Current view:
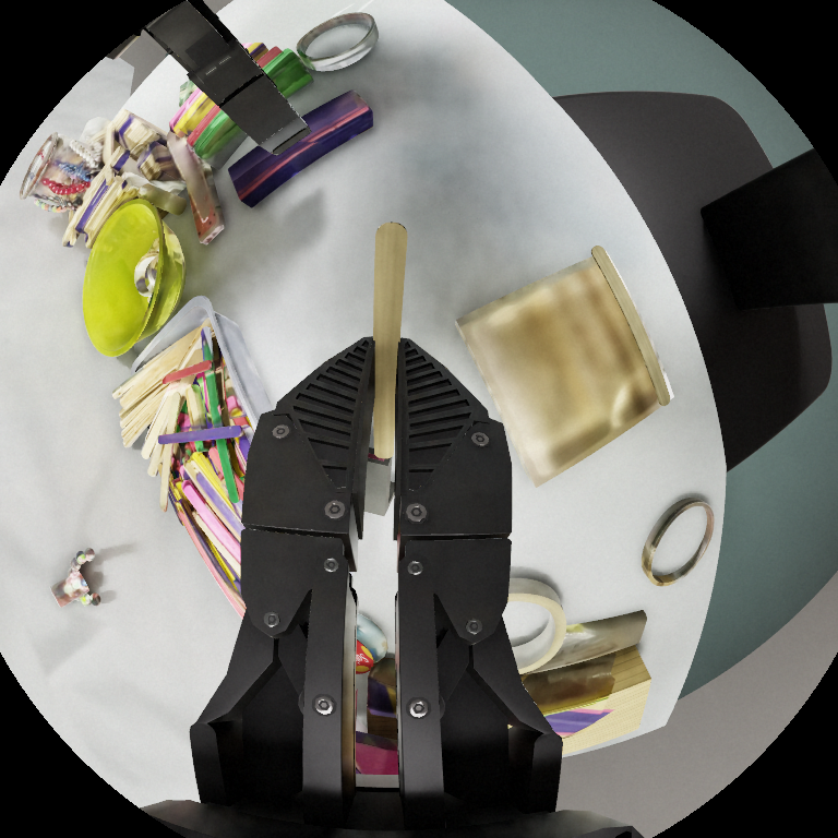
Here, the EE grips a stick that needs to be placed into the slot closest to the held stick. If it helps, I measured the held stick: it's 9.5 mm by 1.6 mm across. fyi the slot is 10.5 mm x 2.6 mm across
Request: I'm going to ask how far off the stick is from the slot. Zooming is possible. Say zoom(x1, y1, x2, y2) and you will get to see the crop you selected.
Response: zoom(320, 380, 430, 490)
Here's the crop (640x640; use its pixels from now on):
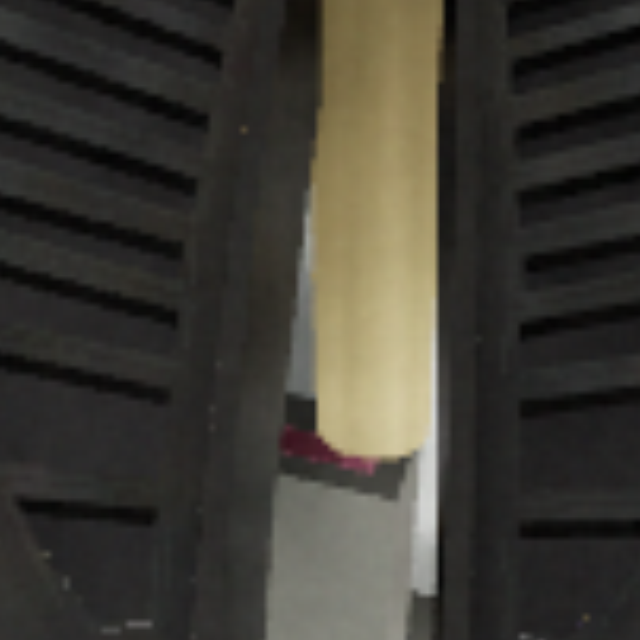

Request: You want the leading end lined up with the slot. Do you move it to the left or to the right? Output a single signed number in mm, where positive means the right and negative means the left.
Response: -5.5

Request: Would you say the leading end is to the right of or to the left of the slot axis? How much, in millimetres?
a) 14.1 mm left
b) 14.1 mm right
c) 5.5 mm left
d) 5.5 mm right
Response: d

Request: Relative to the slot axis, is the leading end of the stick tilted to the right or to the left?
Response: right

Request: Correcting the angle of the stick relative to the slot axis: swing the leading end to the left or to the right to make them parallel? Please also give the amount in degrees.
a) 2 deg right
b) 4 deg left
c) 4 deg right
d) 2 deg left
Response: d

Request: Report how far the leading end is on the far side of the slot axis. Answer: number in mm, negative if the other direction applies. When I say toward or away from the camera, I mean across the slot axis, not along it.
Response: -1.2

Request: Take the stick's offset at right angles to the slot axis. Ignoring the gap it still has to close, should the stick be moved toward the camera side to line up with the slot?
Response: No

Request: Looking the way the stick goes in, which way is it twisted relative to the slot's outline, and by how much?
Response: Counterclockwise, 12°

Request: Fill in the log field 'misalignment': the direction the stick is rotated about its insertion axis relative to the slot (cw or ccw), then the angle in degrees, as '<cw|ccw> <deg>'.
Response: ccw 12

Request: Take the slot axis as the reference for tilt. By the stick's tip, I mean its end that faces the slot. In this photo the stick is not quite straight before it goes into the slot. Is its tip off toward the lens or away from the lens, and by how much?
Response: Away from the lens, 4°
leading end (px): (373, 450)
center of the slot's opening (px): (310, 445)
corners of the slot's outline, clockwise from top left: (257, 421), (372, 448), (364, 470), (248, 442)
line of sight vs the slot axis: 42 deg
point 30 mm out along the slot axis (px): (318, 181)
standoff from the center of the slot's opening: 1.0 mm
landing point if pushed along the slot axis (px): (372, 458)
